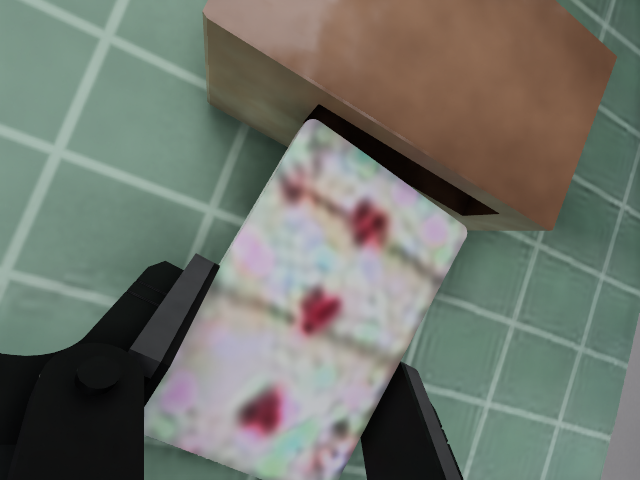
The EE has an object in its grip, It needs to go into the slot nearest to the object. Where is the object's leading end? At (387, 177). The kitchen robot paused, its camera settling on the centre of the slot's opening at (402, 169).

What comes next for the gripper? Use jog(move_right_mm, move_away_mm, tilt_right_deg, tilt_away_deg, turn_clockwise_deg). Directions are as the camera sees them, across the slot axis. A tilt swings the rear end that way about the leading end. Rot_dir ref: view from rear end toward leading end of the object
jog(3.2, -1.4, 6, 0, 2)
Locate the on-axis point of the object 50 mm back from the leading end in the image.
(302, 327)
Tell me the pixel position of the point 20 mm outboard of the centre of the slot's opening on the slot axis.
(375, 231)
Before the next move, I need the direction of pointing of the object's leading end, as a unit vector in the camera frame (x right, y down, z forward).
[0.50, -0.87, 0.08]
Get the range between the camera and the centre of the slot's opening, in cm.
10.4 cm
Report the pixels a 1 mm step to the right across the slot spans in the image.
3.5
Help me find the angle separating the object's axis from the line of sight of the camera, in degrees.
71 deg
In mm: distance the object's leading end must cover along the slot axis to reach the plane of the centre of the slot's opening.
3.5 mm
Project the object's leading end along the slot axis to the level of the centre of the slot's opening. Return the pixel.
(391, 166)
